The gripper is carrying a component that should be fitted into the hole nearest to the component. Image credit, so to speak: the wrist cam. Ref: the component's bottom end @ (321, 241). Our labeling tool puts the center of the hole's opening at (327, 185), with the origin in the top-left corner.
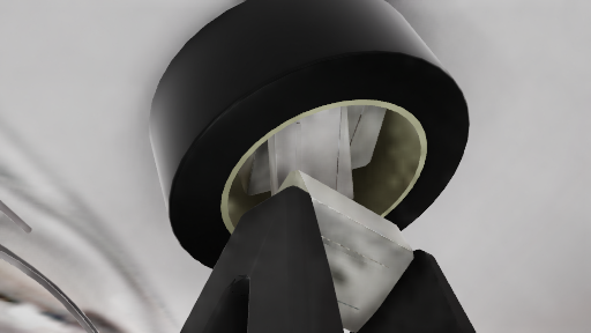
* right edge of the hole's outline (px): (421, 141)
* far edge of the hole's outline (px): (349, 235)
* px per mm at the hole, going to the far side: 3.3
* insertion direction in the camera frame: [-0.32, -0.70, 0.64]
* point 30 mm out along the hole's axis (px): (399, 331)
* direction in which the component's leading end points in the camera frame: [-0.25, -0.52, 0.82]
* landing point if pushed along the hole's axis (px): (309, 212)
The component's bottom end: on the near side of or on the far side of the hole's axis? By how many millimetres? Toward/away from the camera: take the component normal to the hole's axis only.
far side, 5 mm
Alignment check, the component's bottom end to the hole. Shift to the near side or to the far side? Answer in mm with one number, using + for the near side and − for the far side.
5
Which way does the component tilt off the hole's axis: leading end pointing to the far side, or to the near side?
far side
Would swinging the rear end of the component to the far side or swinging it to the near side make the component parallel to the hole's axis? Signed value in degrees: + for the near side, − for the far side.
-15
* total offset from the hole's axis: 7 mm
